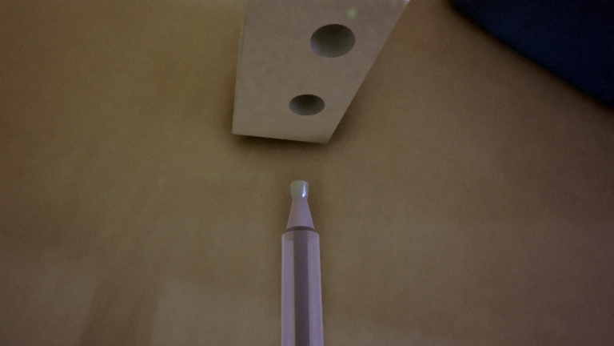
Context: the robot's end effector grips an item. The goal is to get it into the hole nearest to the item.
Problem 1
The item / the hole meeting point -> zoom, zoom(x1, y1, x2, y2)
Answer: zoom(140, 6, 480, 346)
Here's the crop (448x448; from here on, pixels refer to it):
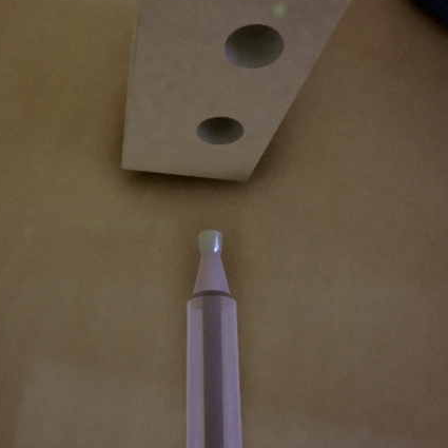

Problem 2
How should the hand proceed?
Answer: Tilt the item's rear end 2.7 degrees away from the viewer, pivoting on its leading end. Move the item 3 mm to the right and 3 mm away from the viewer. Then slide it straight in.
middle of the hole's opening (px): x=220, y=131
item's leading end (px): x=210, y=235
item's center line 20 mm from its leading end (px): x=211, y=321
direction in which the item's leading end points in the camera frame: [-0.03, -0.88, 0.47]
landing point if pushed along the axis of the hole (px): x=209, y=125
